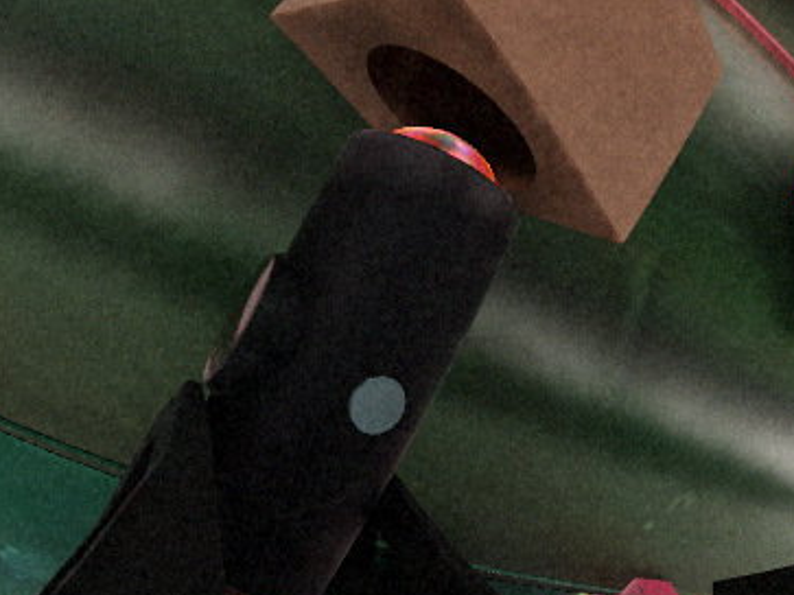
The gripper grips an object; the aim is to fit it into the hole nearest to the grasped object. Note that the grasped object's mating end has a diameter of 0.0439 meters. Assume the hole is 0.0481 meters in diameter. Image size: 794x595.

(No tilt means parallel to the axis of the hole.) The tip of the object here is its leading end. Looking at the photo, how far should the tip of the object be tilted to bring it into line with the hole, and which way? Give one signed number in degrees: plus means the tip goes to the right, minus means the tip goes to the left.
11.6°
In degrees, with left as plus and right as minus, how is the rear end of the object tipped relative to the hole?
-11.6°
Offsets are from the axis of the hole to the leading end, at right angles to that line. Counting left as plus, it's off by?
-3.8 mm
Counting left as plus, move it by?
3.8 mm
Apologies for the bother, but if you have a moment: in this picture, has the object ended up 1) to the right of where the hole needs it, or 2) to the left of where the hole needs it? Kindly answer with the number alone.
1
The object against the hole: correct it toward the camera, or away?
toward the camera
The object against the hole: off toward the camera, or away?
away
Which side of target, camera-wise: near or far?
Far.
